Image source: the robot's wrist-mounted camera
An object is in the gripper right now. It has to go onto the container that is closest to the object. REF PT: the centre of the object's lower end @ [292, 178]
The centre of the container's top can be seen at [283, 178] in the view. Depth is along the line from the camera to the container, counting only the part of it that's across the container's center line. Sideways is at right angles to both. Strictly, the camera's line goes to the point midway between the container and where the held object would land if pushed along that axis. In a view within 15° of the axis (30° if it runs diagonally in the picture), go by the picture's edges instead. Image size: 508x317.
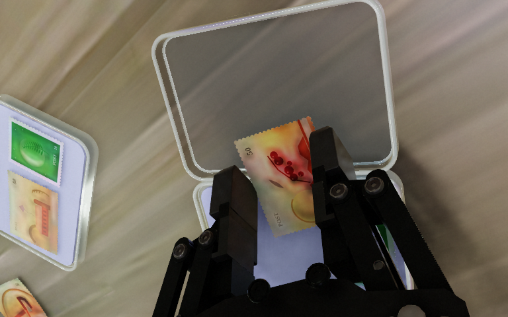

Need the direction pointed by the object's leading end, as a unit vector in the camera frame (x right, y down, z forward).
[0.26, -0.36, 0.90]

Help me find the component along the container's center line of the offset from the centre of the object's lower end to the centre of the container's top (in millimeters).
2.4

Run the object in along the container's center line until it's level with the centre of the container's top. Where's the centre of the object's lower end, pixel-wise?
[293, 175]

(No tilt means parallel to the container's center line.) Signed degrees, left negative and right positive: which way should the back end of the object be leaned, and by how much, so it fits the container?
-3°

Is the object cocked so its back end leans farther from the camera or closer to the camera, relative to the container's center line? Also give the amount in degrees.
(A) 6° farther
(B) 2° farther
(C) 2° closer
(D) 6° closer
D

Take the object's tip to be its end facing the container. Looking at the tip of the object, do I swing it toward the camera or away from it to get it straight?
Toward

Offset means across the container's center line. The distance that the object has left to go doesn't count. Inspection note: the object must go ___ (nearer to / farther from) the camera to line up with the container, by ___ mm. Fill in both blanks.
Farther from, 3.2 mm

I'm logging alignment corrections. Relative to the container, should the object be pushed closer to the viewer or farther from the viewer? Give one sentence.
It should be pushed farther from the viewer.
